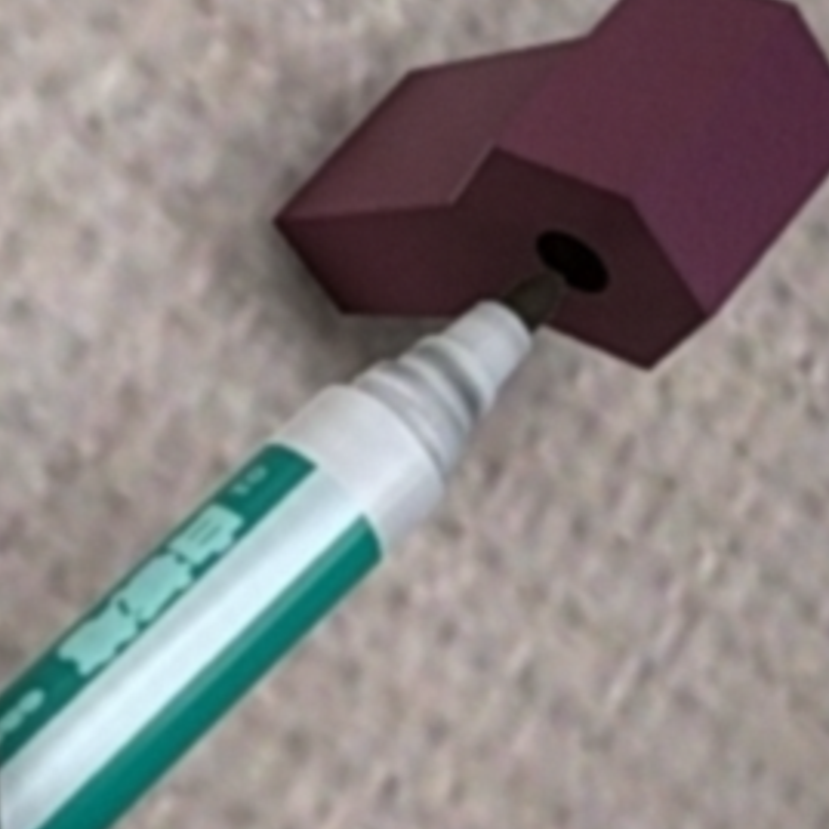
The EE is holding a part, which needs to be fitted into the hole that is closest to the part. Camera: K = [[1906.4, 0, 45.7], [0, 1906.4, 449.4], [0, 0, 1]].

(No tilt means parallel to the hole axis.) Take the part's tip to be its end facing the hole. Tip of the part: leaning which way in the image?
Right

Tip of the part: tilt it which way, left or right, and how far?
5° to the left

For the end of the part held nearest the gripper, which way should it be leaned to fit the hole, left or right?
right
